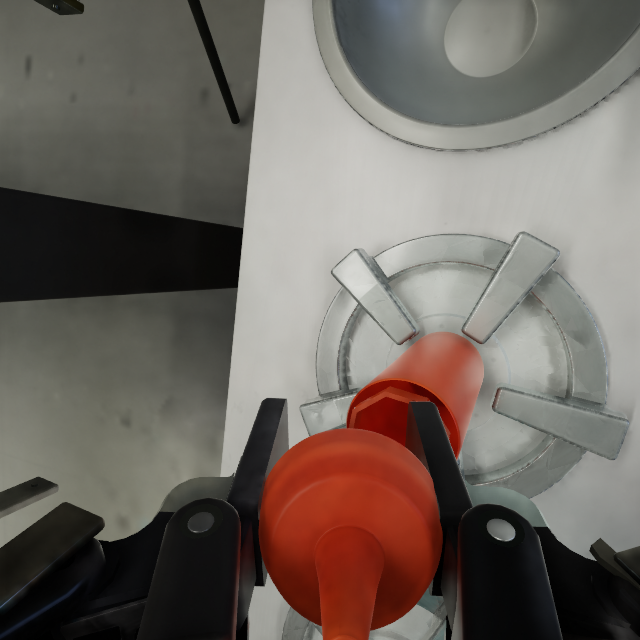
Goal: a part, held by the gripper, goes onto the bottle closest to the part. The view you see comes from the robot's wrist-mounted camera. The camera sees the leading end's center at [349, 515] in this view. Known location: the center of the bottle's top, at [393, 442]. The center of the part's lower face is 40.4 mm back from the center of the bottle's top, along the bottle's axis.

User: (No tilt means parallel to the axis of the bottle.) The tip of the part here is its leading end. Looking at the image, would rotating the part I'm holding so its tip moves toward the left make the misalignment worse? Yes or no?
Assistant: Yes
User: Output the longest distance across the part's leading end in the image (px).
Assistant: 182 px
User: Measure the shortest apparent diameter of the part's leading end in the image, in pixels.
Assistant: 174 px
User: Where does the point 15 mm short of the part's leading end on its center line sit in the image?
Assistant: [351, 562]
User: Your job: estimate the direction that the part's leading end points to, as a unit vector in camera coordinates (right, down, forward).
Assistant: [0.05, -0.06, 1.00]
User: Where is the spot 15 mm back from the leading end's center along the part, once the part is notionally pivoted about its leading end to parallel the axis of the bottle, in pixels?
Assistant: [320, 561]
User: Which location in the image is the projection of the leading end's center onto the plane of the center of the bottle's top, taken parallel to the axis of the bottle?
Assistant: [395, 443]
